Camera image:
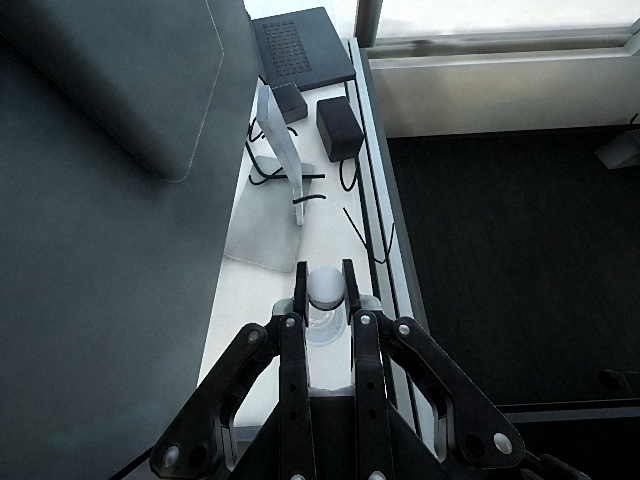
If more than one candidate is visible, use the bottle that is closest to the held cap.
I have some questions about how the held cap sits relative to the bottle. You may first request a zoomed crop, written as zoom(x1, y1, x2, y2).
zoom(260, 250, 360, 350)
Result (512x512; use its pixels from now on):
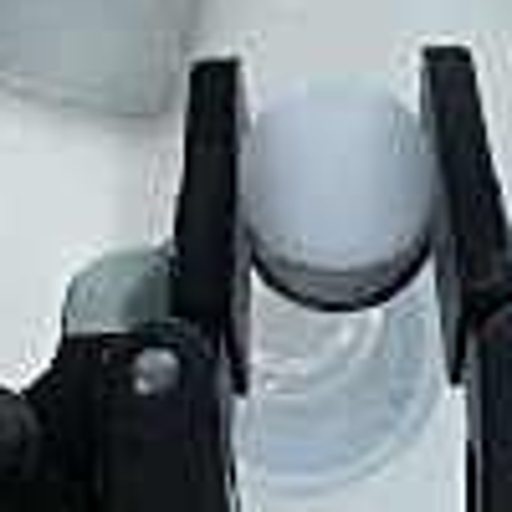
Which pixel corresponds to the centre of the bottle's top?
(290, 298)
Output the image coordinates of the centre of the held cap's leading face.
(337, 211)
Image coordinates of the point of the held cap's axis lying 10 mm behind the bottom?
(336, 187)
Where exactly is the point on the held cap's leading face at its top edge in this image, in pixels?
(336, 117)
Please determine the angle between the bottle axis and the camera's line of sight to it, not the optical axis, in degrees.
5
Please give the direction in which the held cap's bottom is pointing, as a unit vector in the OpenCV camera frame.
[0.03, 0.51, 0.86]
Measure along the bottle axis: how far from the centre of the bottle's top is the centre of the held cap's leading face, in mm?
Hard to tell from nearly end-on: about 14 to 33 mm. A look from the side would settle it.
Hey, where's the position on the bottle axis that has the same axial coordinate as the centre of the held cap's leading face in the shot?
(287, 283)
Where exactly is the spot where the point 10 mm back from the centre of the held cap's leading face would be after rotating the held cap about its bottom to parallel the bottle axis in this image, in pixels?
(338, 199)
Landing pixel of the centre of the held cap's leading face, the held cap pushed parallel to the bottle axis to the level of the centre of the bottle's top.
(333, 235)
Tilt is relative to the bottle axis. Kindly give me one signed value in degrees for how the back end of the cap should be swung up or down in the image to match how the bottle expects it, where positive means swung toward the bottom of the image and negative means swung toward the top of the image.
+9°
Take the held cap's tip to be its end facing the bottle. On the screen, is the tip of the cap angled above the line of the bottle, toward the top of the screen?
No
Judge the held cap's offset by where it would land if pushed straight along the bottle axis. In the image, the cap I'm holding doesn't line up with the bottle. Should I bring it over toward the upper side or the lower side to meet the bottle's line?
lower
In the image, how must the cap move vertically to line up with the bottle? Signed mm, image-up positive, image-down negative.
-9.4 mm
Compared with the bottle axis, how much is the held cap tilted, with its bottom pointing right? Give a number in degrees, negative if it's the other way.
1
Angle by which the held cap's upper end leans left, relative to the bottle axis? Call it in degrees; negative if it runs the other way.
1
